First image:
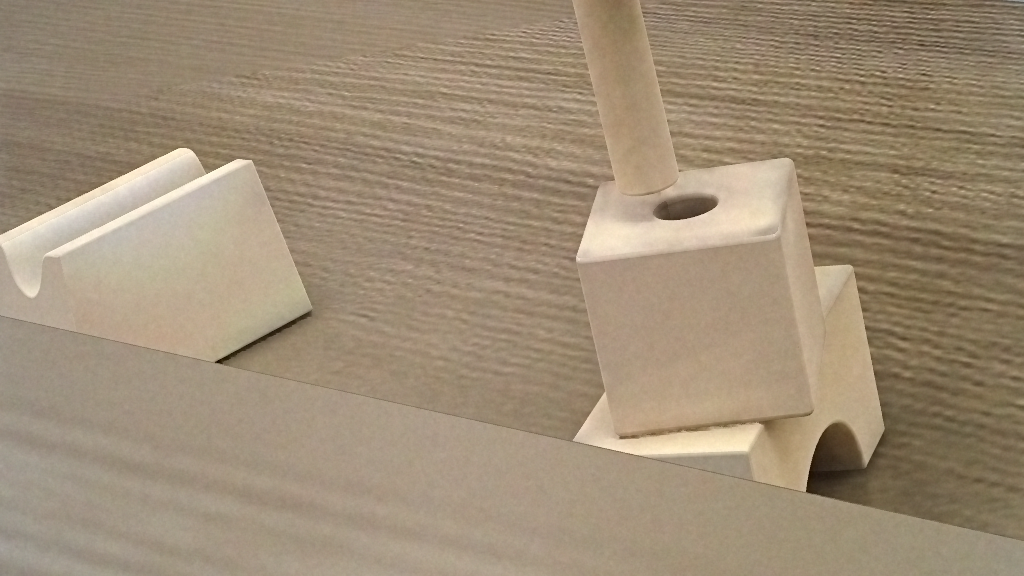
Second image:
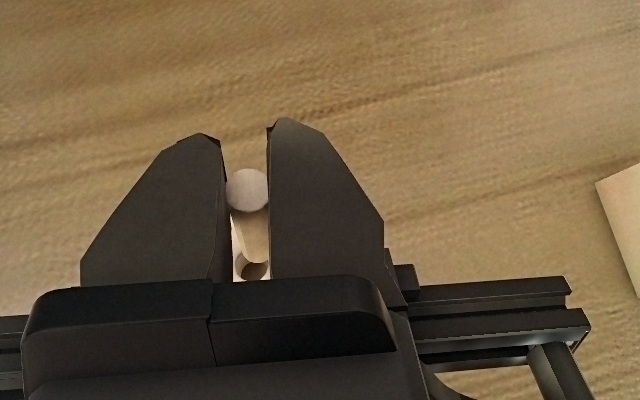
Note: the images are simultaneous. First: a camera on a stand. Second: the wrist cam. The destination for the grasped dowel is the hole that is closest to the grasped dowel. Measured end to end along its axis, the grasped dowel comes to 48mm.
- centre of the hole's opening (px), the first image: [685, 205]
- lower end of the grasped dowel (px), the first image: [648, 184]
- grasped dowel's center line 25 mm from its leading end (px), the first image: [611, 25]
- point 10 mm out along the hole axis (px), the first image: [672, 142]
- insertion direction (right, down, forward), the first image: [0.22, 0.90, 0.38]
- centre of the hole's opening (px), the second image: [251, 265]
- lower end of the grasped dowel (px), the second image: [258, 247]
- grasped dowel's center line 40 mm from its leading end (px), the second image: [250, 202]
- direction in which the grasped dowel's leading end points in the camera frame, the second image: [-0.07, 0.33, 0.94]
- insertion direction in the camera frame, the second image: [-0.06, 0.32, 0.95]
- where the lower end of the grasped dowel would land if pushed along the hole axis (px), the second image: [258, 250]
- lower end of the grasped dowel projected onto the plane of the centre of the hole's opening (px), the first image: [655, 212]
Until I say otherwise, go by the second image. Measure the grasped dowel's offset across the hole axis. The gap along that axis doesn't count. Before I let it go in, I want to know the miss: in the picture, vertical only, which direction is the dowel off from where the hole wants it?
Up
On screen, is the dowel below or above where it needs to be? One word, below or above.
above
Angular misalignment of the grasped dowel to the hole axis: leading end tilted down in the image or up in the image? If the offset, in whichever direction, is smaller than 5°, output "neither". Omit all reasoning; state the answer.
neither
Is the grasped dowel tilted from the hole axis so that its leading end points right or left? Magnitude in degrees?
left, 0.5°
